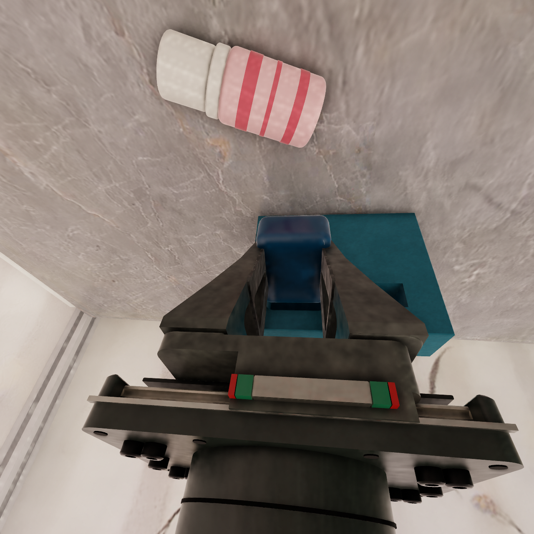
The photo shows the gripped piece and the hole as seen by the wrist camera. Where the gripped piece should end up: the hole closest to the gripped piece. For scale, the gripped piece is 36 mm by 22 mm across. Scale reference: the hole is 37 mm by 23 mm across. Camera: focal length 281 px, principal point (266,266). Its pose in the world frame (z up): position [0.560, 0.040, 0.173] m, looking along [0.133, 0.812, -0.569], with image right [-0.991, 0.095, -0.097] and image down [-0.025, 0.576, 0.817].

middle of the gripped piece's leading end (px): (294,291)
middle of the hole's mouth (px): (295,293)
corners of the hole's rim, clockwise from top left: (267,278), (324,278), (326,310), (264,309)
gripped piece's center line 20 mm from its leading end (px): (294,268)
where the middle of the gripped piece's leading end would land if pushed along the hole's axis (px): (294,296)
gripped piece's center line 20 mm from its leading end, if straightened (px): (294,273)

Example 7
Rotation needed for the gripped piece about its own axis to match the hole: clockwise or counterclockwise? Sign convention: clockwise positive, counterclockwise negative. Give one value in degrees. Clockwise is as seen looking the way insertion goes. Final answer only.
0

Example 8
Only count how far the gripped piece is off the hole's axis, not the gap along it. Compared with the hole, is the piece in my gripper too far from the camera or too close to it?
It's too close to the camera.

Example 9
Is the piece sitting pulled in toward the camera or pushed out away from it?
Pulled in toward the camera, 1.6 mm.

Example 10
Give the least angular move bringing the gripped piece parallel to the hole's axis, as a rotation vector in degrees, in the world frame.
[-11, 0, 0]

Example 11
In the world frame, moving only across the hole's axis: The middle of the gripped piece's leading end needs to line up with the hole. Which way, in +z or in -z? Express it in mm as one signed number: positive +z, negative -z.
-1.7

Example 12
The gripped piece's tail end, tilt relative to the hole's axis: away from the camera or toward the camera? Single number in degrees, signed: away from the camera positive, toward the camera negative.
11

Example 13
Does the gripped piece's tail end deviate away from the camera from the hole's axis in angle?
yes

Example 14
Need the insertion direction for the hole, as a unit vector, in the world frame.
[0.00, 1.00, 0.00]
